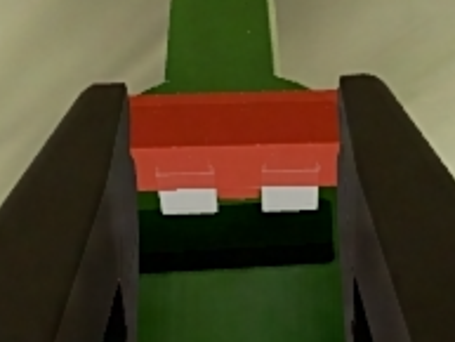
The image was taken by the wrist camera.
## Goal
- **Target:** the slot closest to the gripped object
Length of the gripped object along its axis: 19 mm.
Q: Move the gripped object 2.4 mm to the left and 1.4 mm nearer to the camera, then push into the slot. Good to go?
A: Not yet. Tilt the gripped object's back end 5° to the left, pivoting on its leading end. Then make that move, and guide it straight in.
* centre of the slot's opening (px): [219, 236]
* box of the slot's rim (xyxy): [106, 198, 334, 275]
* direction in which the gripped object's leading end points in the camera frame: [-0.01, 0.56, 0.83]
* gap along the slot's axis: 1.1 mm
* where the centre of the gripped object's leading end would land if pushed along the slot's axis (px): [241, 213]
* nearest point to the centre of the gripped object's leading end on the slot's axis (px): [218, 232]
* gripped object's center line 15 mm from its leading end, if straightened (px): [220, 141]
